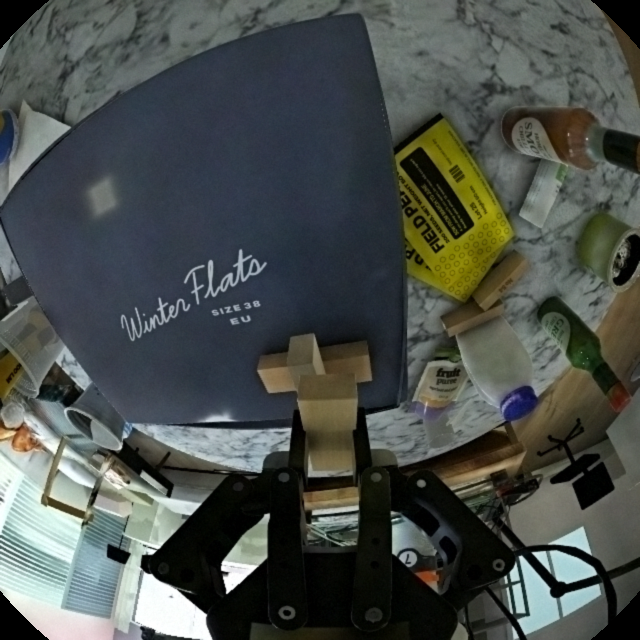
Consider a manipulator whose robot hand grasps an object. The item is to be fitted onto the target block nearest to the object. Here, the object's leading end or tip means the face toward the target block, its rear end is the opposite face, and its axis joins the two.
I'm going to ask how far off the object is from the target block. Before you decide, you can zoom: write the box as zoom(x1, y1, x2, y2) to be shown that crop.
zoom(190, 280, 390, 480)
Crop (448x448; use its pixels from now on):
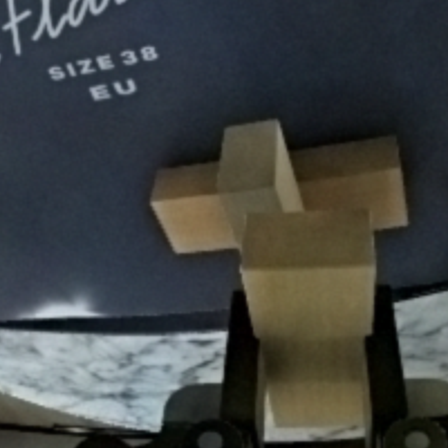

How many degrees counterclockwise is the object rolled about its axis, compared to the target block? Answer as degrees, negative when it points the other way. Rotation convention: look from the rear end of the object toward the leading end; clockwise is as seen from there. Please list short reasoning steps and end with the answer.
Across its leading end, its midline runs from (262, 314) to (366, 310)
Matched to the target block, that would run from (264, 318) to (366, 306)
So it's rolled about 8° clockwise
So: -8

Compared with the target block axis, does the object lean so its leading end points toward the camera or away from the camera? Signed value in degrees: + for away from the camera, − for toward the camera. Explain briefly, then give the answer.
If it were straight, the object would be seen about 56° from end-on
It's seen about 57° from end-on
Its rear end leans 57 - 56 = 1° away from the camera, so its leading end points toward the camera
So: -1

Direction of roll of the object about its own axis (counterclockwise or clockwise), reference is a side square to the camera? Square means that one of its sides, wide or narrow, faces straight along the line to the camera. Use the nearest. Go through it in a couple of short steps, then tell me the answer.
Across its leading end, its midline runs from (262, 314) to (366, 310)
Square to the camera, that would run from (262, 313) to (366, 311)
So it's rolled about 2° counterclockwise
So: Counterclockwise

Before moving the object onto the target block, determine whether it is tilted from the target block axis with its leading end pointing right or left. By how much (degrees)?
0°

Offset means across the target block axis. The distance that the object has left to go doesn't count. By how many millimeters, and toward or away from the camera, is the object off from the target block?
12.0 mm toward the camera.

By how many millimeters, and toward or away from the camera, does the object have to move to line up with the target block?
12.0 mm away from the camera.
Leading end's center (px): (314, 312)
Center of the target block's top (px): (280, 284)
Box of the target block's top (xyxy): [220, 188, 326, 352]
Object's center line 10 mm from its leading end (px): (315, 347)
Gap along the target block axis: 17.8 mm
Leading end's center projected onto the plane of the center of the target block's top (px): (314, 257)
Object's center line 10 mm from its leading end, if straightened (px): (315, 347)
